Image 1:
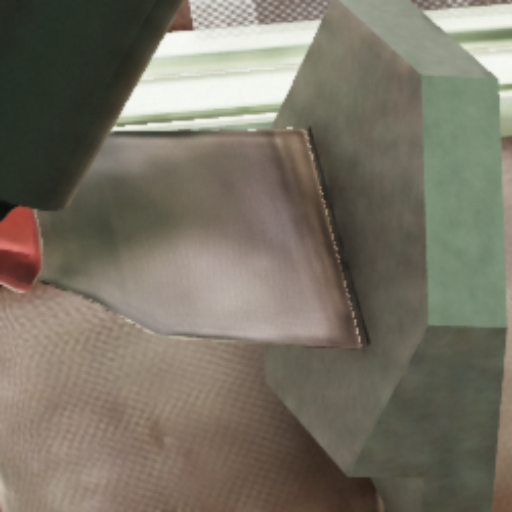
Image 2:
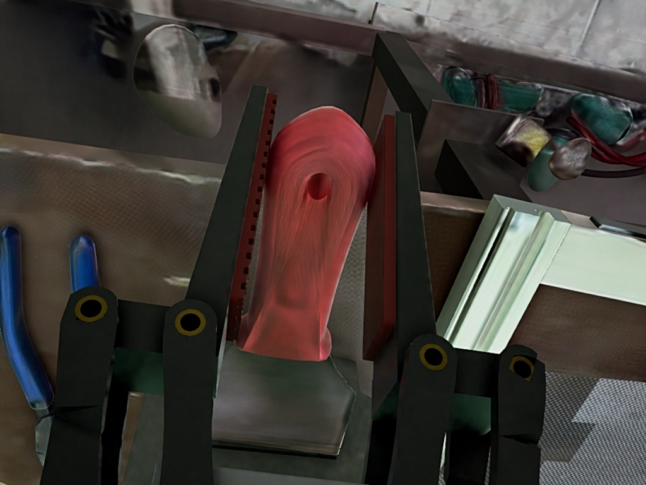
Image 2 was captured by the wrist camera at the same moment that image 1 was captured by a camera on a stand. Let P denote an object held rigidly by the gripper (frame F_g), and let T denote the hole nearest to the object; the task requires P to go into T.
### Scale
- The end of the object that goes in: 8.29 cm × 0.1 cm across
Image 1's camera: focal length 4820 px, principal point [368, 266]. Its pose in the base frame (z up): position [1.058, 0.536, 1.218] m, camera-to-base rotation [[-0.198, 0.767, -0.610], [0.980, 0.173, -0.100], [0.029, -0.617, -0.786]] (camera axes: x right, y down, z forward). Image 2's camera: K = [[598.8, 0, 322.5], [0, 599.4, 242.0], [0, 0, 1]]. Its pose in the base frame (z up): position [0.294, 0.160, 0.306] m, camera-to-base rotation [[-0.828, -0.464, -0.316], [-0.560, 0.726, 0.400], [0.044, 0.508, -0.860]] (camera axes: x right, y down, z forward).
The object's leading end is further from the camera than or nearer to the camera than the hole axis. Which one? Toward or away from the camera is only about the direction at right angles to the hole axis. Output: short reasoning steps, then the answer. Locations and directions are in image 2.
Image 2: leading end at [259, 444], hole at [257, 450]
Image 1: leading end at [333, 237], hole at [338, 234]
Let g be the gap along the axis, d the offset away from image 2's camera, and s the offset to the right in image 2
s ≈ 0.5 mm
In image 2 it looks 2.9 mm out along the axis: 0.39 g + 0.92 d = 2.9
In image 1 it looks 1.6 mm out along the axis: 0.92 g + 0.32 d + 0.21 s = 1.6
Solving: g = 0.6 mm, d = 2.9 mm
Answer: Further
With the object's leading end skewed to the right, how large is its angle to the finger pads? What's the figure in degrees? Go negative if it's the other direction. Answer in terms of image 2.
0
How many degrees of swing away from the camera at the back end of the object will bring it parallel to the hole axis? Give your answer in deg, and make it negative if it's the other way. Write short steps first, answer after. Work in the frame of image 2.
Leading end at [259, 444]
50 mm back along its center line: [269, 398]
If it were straight, that would be at [270, 399]
The difference has a component of 1.3 px further from the camera
At about 1.99 px/mm, that's 1.3 / 1.99 = 0.7 mm
Its back end leans asin(0.7 / 50) = 1° that way, so its leading end points nearer to the camera
Answer: -1
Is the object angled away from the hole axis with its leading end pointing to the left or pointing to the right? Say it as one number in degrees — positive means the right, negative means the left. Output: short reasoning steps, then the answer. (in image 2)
Leading end at [259, 444]
50 mm back along its center line: [269, 398]
If it were straight, that would be at [270, 399]
The difference has a component of 0.7 px to the left
At about 2.17 px/mm, that's 0.7 / 2.17 = 0.3 mm
Its back end leans asin(0.3 / 50) = 0° that way
Answer: 0
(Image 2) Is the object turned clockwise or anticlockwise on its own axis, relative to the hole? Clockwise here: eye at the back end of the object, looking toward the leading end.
Clockwise
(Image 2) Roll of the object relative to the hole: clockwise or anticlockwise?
Clockwise
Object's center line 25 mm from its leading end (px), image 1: [255, 235]
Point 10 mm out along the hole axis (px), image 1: [307, 232]
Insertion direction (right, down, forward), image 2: [-0.17, 0.66, 0.73]
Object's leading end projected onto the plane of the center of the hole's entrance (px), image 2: [259, 445]
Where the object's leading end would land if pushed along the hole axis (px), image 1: [335, 237]
